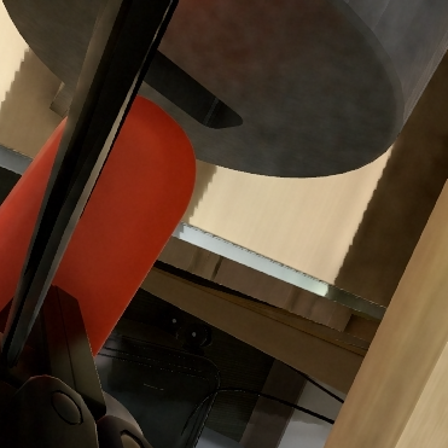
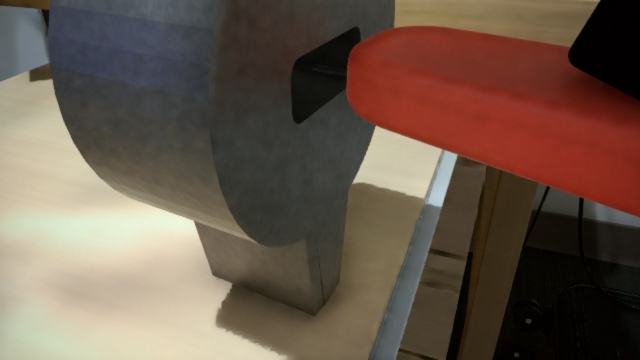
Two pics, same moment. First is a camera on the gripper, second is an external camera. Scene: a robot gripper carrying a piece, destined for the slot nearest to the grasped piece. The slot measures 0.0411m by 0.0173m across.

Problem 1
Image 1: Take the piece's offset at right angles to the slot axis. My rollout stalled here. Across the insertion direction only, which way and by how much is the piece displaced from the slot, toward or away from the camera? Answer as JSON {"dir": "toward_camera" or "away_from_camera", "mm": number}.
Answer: {"dir": "toward_camera", "mm": 5.4}

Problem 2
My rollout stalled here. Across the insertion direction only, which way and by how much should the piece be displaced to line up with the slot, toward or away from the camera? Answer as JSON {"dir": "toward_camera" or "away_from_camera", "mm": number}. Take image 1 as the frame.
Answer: {"dir": "away_from_camera", "mm": 5.4}

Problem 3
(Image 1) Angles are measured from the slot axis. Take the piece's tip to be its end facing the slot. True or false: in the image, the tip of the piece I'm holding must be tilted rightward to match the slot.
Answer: False

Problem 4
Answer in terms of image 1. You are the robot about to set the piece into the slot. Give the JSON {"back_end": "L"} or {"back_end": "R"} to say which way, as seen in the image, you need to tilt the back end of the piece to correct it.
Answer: {"back_end": "R"}

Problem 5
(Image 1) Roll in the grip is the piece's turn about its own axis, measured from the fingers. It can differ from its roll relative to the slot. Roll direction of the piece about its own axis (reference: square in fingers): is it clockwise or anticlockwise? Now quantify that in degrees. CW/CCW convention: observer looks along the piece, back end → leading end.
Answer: Anticlockwise, 1 degree

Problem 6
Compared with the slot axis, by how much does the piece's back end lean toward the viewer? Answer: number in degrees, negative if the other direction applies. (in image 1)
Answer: 1

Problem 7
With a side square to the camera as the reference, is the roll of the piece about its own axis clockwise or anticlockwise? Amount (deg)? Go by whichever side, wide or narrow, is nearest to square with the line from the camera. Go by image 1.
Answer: Clockwise, 19 degrees

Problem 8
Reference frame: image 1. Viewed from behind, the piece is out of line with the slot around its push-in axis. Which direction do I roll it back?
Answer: Clockwise

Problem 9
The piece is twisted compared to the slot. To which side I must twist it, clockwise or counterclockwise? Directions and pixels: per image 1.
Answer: Clockwise
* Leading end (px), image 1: (158, 115)
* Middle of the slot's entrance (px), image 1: (174, 85)
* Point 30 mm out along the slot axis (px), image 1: (120, 191)
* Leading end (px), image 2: (362, 61)
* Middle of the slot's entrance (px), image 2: (329, 71)
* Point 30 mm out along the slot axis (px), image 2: (436, 90)
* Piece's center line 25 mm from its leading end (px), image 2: (454, 83)
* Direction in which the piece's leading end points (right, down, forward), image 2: [-0.82, -0.32, 0.47]
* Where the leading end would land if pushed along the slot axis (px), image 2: (326, 56)
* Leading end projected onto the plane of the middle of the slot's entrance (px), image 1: (178, 76)

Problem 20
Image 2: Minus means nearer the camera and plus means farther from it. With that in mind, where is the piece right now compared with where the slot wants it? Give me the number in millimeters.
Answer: -3.8 mm
